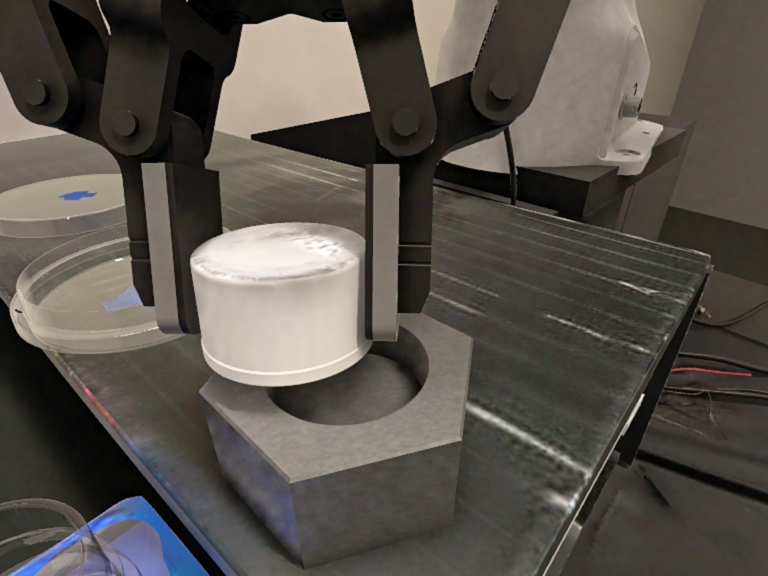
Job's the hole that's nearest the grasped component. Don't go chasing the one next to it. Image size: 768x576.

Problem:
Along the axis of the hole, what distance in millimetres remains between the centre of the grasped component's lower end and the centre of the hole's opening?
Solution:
7.7 mm

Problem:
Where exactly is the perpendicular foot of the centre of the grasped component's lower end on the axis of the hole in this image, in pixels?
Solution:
(344, 337)

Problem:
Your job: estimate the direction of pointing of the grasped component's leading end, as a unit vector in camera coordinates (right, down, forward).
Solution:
[0.00, 0.91, 0.42]

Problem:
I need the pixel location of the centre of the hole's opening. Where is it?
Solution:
(346, 361)

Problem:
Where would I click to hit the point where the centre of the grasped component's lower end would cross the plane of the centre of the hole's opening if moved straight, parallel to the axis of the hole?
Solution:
(295, 360)

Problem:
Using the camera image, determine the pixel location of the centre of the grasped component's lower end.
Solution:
(291, 336)

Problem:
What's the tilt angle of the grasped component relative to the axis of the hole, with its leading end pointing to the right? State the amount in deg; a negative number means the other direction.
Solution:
-1

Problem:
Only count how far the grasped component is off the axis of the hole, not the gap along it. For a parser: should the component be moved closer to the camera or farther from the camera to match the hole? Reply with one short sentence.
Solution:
It should be moved closer to the camera.

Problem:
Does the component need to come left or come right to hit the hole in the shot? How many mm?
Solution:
Right, 12.8 mm

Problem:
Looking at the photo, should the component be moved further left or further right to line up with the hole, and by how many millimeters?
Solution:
Further right, 12.8 mm

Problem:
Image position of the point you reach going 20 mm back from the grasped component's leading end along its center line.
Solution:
(284, 260)

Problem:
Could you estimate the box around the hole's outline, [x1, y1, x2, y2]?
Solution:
[261, 315, 428, 425]

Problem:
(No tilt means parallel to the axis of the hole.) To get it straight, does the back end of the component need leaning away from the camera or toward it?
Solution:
Toward the camera

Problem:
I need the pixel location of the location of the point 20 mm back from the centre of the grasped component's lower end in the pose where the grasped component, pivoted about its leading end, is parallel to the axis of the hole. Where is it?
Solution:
(281, 264)

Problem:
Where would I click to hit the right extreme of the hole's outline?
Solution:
(426, 351)

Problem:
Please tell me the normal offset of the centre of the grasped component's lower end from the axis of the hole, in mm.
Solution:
13.1 mm

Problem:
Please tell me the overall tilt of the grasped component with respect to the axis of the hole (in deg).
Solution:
6°
